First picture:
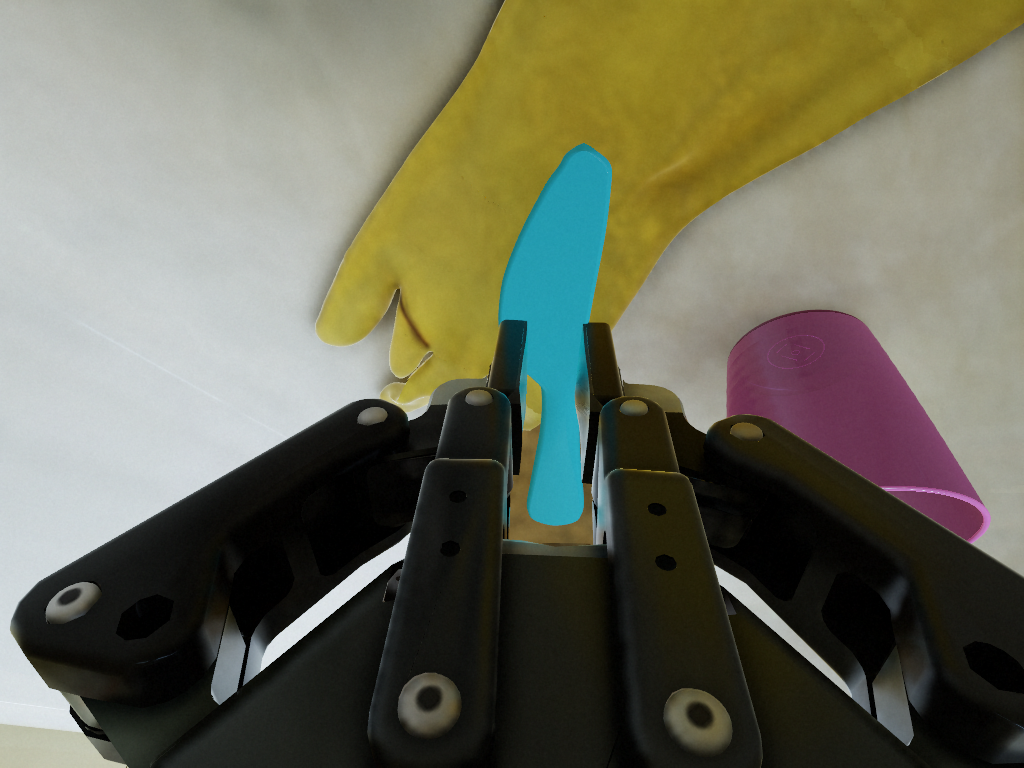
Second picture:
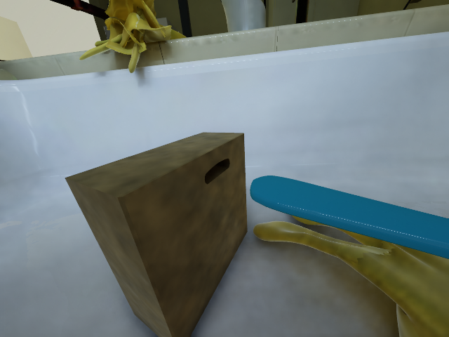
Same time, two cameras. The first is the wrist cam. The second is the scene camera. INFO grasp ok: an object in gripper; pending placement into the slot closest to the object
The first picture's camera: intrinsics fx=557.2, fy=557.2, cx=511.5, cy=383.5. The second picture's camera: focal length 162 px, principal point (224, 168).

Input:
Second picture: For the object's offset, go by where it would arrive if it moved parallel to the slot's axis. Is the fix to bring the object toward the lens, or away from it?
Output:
Toward the lens, 6.3 mm.

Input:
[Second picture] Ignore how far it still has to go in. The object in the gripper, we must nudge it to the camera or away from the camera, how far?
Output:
To the camera, 6.3 mm.

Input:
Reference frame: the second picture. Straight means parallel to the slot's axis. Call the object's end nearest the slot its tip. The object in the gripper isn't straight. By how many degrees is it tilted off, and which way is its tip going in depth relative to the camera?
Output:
7°, tip away from the camera

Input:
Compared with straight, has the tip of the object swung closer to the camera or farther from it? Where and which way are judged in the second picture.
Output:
farther

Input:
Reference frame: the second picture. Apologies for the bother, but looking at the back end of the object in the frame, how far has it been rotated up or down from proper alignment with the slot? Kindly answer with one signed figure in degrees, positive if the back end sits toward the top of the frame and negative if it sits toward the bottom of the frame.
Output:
-4°

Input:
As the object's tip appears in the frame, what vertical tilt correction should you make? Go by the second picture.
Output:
Tip tilted down

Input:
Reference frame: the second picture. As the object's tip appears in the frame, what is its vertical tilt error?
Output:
Tip tilted up

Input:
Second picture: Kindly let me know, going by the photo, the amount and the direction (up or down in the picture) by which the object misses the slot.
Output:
Down, 4.5 mm

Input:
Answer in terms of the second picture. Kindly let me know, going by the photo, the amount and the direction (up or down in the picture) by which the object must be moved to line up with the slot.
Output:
Up, 4.5 mm
